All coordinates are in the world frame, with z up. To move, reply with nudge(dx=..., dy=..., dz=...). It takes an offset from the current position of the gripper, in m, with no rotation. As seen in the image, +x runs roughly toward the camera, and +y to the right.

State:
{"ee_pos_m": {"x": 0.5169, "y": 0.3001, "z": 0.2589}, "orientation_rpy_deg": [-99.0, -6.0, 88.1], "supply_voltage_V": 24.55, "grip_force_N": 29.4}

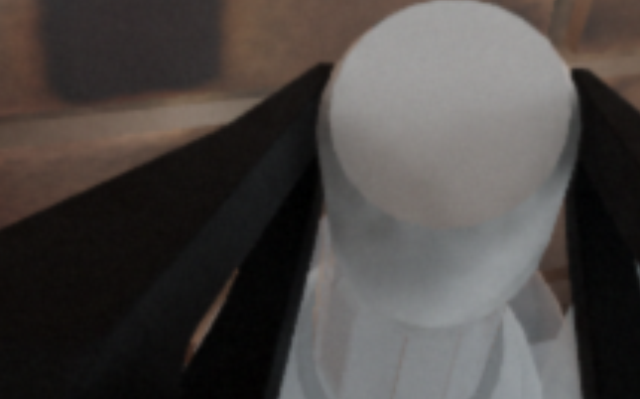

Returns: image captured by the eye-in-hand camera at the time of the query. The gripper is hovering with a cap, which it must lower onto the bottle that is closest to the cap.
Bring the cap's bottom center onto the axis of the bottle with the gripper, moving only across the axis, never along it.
nudge(dx=0.0023, dy=-0.0020, dz=0.0000)
